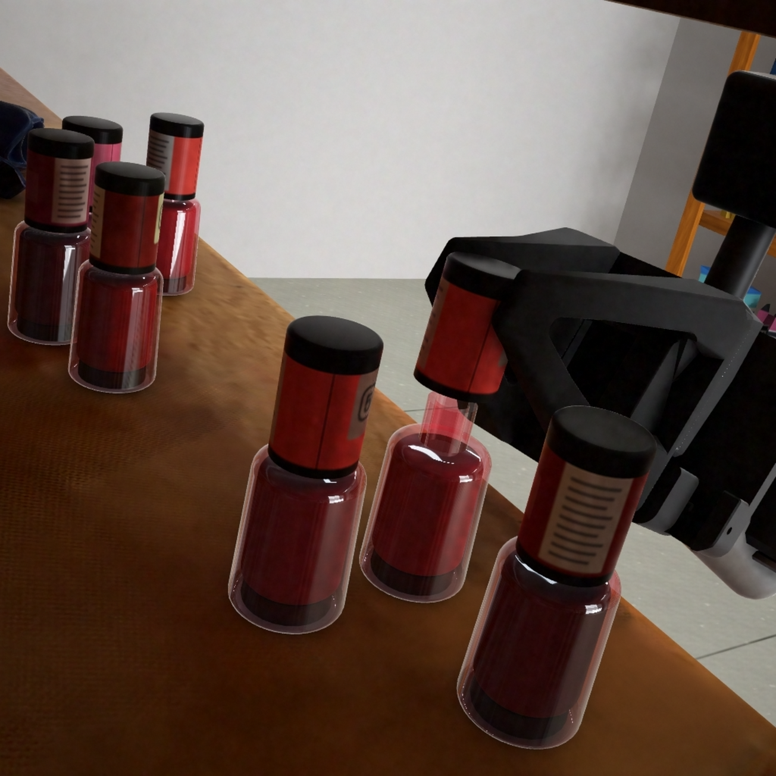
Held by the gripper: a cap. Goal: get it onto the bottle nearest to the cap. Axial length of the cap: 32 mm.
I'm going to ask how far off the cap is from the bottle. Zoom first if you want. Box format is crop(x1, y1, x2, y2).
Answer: crop(340, 190, 600, 450)
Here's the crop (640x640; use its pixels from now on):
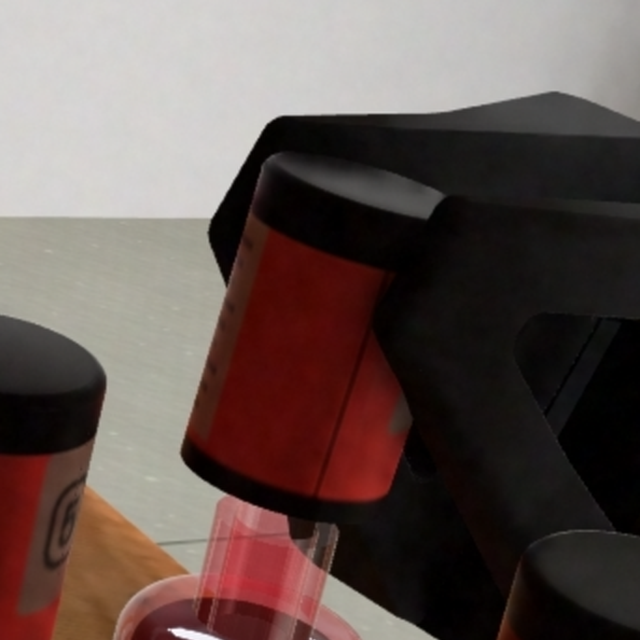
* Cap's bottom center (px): [281, 479]
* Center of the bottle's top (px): [277, 519]
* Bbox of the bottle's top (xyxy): [215, 492, 339, 548]
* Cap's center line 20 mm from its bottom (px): [338, 297]
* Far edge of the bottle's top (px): [283, 496]
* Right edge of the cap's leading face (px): [382, 510]
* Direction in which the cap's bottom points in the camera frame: [-0.26, 0.91, 0.33]
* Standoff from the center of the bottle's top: 4.5 mm
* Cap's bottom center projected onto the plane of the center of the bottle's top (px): [271, 518]
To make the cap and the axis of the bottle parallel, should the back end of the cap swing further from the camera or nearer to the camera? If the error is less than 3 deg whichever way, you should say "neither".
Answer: Nearer
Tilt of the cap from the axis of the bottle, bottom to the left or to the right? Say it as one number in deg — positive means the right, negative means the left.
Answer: -3
